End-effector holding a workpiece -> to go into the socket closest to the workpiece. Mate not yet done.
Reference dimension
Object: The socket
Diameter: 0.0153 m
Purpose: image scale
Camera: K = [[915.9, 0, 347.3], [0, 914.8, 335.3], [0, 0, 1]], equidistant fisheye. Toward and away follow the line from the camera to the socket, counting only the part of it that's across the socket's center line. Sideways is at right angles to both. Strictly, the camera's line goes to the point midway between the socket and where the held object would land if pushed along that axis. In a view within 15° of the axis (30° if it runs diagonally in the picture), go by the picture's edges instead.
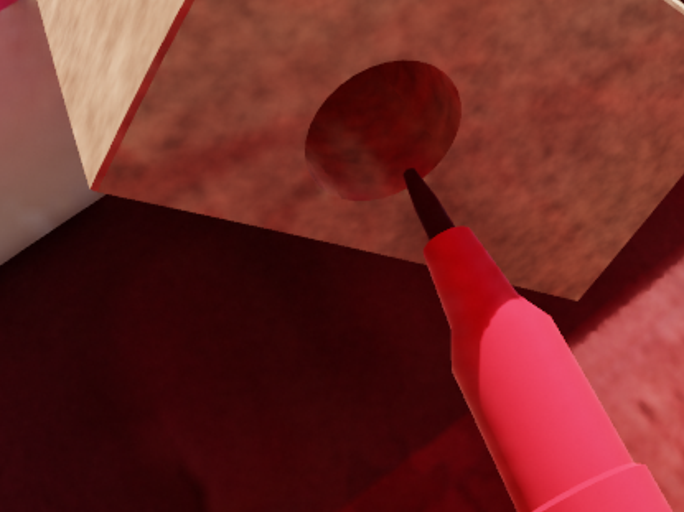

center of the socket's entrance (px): (385, 133)
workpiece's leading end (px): (406, 168)
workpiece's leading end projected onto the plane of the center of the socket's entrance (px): (382, 135)
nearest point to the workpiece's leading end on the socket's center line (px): (409, 166)
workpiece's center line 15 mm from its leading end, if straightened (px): (489, 285)
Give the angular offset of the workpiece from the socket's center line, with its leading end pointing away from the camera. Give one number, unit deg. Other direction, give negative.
-14
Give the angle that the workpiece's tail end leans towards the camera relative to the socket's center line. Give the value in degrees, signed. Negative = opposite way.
-14
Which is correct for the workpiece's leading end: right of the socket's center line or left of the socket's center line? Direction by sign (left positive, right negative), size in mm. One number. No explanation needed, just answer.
0.3
